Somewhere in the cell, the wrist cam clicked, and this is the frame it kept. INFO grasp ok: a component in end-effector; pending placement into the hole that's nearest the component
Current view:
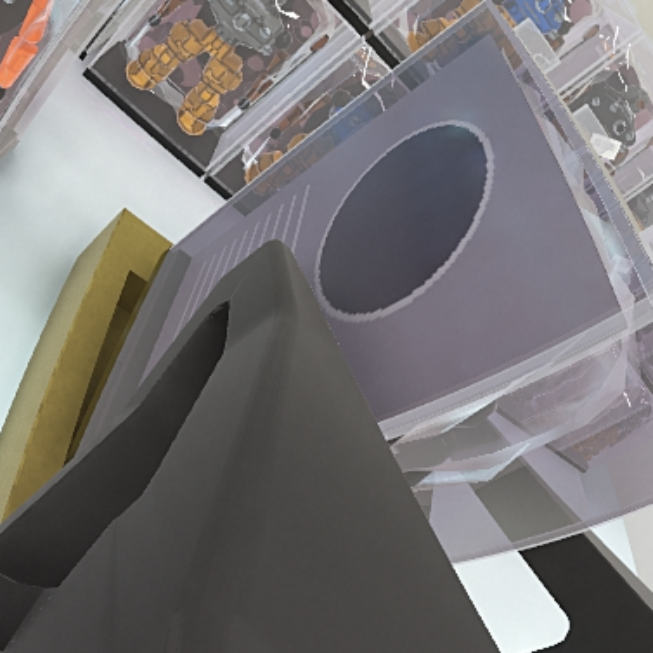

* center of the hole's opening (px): x=161, y=420
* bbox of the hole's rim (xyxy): [45, 269, 240, 588]
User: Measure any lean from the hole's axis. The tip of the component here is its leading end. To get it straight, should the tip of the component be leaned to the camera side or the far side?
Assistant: Lean it 4° to the camera side.
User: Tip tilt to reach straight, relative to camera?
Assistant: 4° toward the camera.
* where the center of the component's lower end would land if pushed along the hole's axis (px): x=160, y=421
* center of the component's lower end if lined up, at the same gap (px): x=181, y=410
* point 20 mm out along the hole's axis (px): x=204, y=398
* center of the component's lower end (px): x=179, y=411
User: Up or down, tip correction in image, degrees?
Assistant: Down 2°
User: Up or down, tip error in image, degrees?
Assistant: Up 2°
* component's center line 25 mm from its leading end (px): x=237, y=385
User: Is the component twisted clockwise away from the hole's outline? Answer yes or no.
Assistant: Yes
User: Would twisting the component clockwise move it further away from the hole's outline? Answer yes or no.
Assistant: Yes
